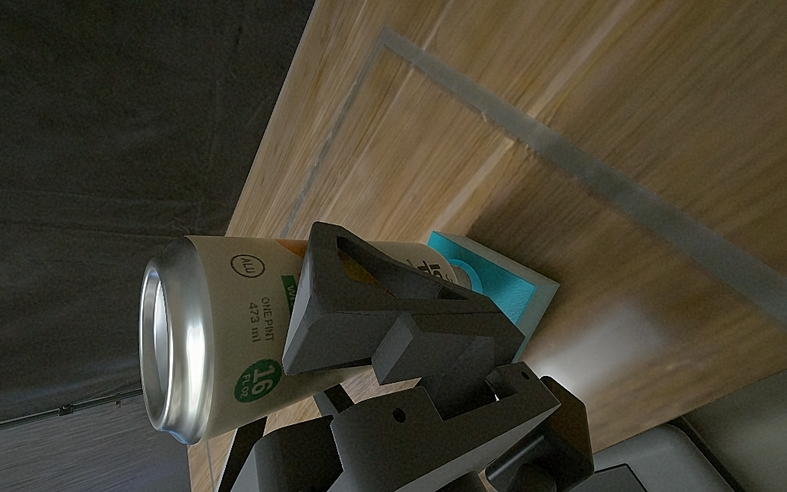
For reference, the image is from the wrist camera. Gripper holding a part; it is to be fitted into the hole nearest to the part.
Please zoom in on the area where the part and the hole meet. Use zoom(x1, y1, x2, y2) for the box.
zoom(200, 50, 590, 440)
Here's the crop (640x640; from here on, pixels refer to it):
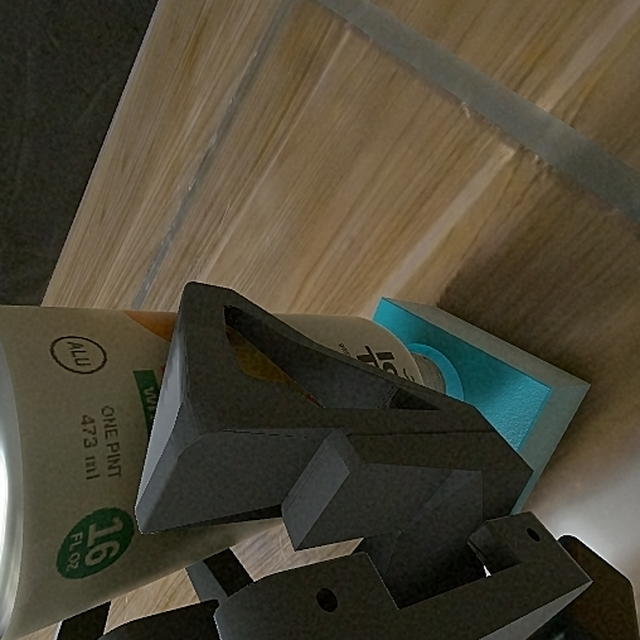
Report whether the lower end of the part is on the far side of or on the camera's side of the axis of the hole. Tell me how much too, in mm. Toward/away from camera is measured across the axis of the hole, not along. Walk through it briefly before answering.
Leading end at [414, 387], hole at [414, 396]
Gap along the axis ≈ 3.2 mm
Pushed straight in, it lands at [418, 387]
Its miss has a component of 5.1 px towards the camera
Scale that way ≈ 1.79 px/mm
Offset = 5.1 / 1.79 = 2.8 mm
So: camera's side, 2.8 mm
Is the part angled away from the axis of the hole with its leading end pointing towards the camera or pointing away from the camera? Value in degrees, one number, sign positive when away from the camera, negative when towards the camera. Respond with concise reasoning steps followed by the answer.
If it were straight, the part would be seen about 32° from end-on
It's seen about 31° from end-on
Its rear end leans 32 - 31 = 1° towards the camera, so its leading end points away from the camera
So: 1
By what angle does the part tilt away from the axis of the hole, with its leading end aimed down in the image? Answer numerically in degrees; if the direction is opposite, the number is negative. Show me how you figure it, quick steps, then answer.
Leading end at [414, 387]
50 mm back along its center line: [350, 399]
If it were straight, that would be at [347, 391]
The difference has a component of 7.6 px down in the image
At about 2.54 px/mm, that's 7.6 / 2.54 = 3.0 mm
Its rear end leans asin(3.0 / 50) = 3° that way, so its leading end points up in the image
So: -3
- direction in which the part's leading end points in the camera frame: [0.67, 0.01, 0.75]
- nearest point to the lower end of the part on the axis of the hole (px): [410, 396]
